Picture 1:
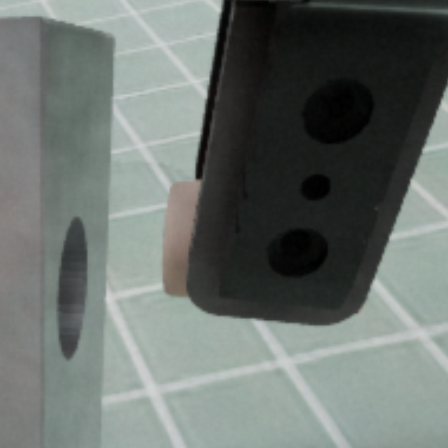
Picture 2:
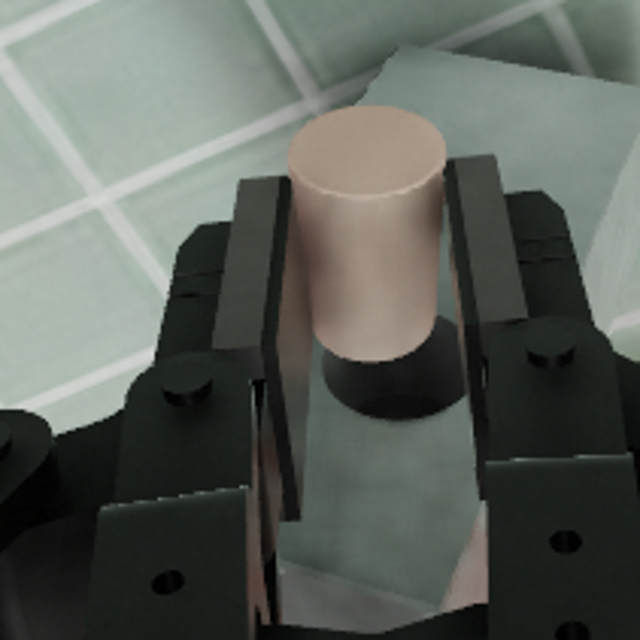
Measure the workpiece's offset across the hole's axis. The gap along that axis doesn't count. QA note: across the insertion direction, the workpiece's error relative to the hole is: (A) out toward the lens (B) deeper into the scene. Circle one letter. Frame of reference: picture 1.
A
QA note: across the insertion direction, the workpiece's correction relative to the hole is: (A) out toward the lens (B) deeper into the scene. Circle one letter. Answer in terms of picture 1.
B
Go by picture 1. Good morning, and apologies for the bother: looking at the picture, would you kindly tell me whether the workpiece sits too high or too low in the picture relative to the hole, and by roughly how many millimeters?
Too high, by 7.8 mm
